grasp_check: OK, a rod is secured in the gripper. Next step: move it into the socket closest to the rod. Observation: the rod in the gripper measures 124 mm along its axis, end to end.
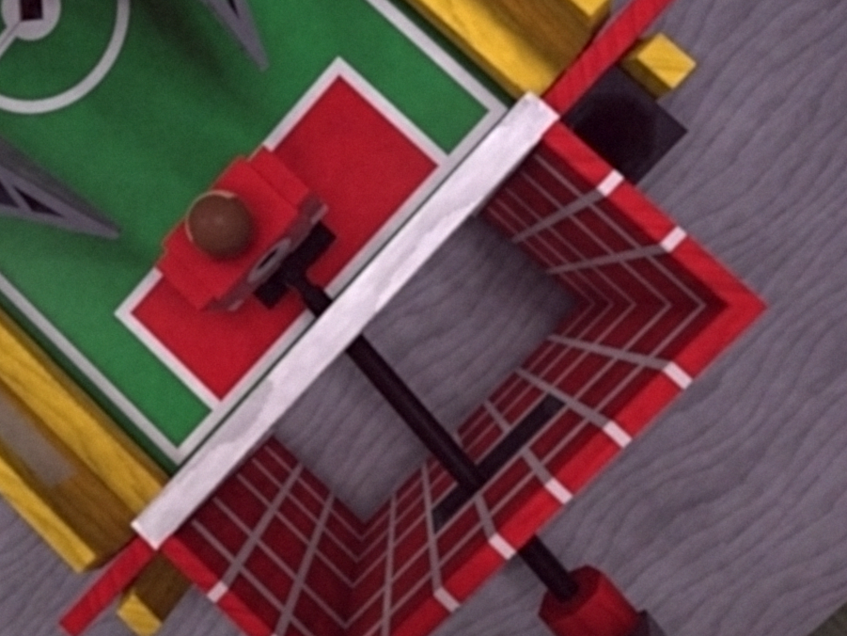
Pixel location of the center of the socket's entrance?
(269, 260)
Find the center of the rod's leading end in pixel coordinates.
(284, 263)
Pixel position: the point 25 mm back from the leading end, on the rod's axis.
(363, 354)
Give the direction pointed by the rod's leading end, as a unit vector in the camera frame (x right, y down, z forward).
[-0.65, -0.75, 0.13]
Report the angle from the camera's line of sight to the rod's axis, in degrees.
74
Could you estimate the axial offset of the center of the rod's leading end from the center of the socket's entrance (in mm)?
2.2
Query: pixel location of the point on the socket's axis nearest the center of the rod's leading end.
(277, 267)
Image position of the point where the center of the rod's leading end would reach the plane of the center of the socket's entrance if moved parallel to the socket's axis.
(276, 255)
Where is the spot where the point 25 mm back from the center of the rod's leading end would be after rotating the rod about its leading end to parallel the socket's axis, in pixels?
(372, 345)
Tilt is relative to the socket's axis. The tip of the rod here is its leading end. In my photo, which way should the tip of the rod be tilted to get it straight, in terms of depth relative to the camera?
Toward the camera
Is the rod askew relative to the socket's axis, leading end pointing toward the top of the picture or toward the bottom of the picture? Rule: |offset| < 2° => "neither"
up
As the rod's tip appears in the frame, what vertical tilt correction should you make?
Tip tilted down
